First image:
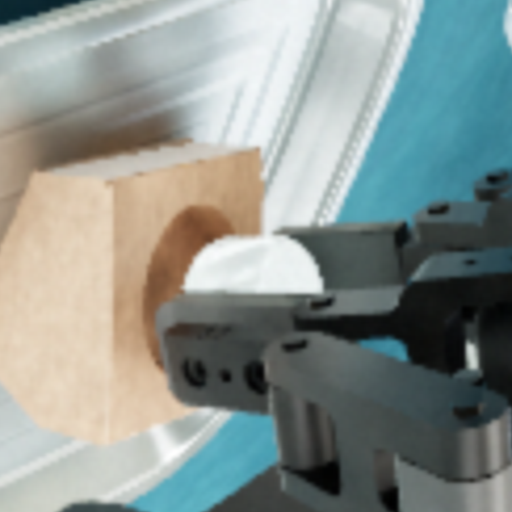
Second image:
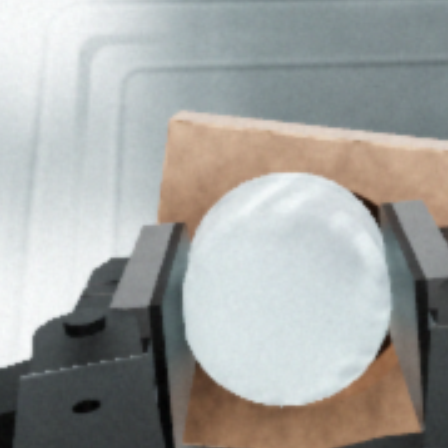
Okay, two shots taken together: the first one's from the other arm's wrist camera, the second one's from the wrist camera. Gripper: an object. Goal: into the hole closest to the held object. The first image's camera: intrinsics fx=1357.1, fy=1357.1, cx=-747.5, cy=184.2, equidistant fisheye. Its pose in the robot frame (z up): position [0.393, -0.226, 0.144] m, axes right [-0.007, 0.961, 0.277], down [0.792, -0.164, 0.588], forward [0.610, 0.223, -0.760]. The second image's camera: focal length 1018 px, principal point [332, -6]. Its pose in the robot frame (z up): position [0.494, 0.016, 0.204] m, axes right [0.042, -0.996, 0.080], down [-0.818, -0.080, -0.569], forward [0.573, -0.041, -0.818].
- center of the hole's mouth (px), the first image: [194, 292]
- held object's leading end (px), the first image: [225, 315]
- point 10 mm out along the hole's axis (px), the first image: [231, 298]
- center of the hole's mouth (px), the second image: [312, 293]
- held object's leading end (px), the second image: [287, 266]
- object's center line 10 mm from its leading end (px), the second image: [289, 290]
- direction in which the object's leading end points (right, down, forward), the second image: [-0.07, -0.10, 0.99]
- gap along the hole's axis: 5 mm
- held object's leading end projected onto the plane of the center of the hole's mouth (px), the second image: [287, 260]
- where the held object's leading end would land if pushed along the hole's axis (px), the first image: [207, 312]
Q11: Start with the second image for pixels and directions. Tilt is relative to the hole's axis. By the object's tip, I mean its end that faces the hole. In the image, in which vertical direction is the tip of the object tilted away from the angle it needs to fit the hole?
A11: Up
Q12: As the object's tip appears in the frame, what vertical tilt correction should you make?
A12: Tip tilted down
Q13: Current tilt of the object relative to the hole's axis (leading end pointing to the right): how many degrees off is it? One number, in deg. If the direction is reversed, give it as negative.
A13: -2
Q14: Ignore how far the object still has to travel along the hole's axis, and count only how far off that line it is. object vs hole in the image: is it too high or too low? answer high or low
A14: high
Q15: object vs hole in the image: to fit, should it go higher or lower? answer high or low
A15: low
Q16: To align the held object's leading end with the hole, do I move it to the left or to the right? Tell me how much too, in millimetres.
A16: right, 4 mm
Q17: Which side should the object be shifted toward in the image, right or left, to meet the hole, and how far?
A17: Right, 4 mm
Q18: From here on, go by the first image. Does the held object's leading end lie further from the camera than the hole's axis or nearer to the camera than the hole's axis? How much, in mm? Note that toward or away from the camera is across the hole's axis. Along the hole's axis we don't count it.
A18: further, 6 mm
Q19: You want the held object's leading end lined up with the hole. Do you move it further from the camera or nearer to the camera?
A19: nearer
